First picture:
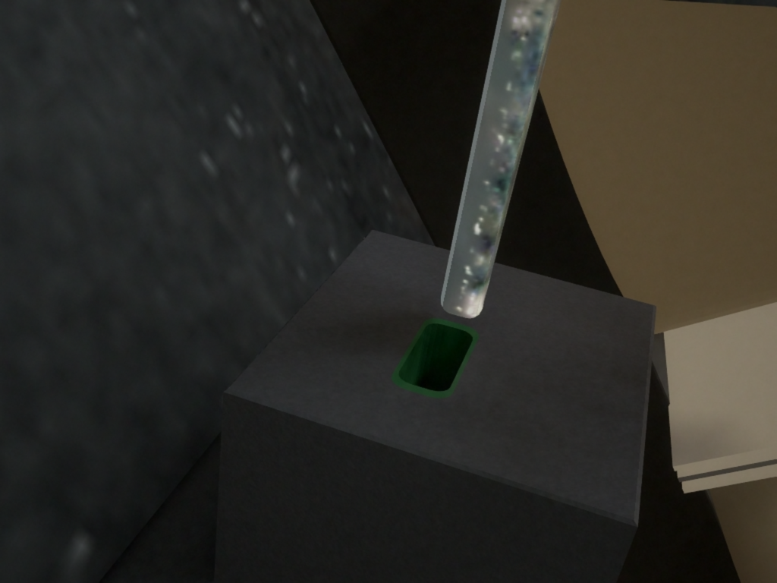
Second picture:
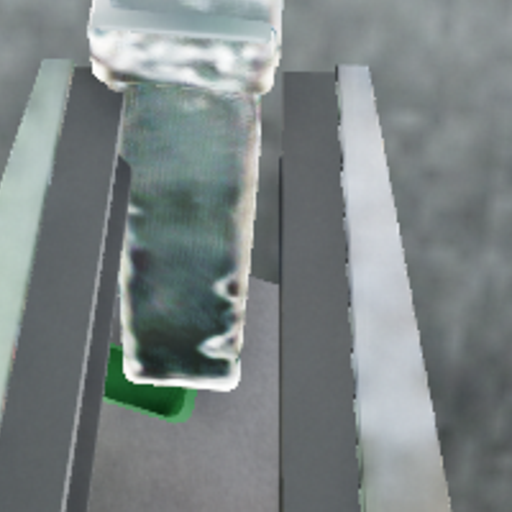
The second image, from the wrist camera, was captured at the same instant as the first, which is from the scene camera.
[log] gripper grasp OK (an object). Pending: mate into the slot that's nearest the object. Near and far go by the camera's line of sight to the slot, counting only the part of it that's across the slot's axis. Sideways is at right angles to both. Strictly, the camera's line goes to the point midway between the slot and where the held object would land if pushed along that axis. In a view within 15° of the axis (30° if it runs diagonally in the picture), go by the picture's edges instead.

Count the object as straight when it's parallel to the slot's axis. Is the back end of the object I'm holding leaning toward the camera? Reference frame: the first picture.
Yes.
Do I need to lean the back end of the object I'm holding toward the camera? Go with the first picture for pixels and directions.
No.
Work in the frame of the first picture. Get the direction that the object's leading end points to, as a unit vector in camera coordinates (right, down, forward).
[-0.10, 0.72, 0.69]
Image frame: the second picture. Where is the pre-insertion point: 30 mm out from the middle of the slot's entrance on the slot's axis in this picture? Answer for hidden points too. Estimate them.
(164, 303)
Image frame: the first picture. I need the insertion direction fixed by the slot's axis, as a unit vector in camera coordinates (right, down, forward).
[-0.14, 0.87, 0.48]
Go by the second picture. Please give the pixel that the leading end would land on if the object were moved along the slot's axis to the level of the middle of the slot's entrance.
(167, 399)
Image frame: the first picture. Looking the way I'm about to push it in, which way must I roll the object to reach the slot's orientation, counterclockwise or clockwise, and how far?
Clockwise, 6.2°.
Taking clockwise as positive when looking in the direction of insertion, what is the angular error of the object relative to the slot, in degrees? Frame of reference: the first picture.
-6.2°
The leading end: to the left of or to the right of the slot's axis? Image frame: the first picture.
right
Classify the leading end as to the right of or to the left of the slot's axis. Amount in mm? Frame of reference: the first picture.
2.9 mm right
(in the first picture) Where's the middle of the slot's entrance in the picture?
(437, 355)
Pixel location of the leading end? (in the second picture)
(183, 371)
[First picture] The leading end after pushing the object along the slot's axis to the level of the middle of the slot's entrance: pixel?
(456, 336)
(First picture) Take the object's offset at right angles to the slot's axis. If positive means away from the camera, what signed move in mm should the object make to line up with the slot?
-8.2 mm
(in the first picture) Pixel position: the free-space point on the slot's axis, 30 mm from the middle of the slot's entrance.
(465, 215)
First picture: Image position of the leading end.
(467, 284)
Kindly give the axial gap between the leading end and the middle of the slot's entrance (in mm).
12.2
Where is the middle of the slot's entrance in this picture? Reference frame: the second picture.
(127, 378)
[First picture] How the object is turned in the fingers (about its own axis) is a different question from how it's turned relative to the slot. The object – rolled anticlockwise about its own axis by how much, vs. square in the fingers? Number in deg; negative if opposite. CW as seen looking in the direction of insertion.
-2.7
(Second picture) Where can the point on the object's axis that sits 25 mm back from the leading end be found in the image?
(183, 305)
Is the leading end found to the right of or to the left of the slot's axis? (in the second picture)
right
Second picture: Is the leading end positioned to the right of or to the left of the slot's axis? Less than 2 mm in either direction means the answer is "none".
right
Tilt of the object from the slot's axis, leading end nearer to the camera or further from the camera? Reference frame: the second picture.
further
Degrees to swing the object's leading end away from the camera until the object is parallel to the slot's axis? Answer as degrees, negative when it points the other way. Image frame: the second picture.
-6.3
